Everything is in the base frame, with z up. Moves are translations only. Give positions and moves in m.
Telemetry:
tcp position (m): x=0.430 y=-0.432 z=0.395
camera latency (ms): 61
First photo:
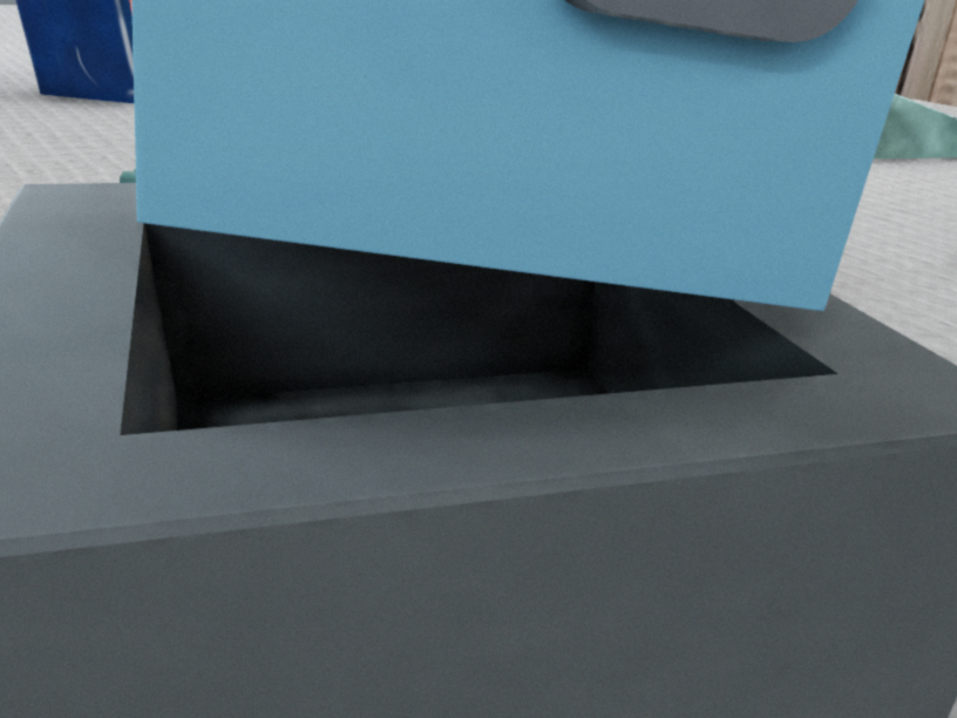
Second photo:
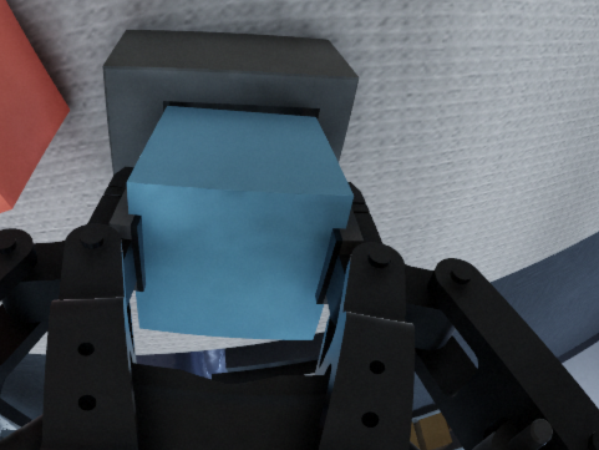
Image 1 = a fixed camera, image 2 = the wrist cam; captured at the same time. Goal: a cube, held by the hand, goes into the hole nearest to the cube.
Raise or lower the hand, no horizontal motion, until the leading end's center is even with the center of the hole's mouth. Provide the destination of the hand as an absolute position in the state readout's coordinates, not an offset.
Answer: x=0.430 y=-0.432 z=0.389
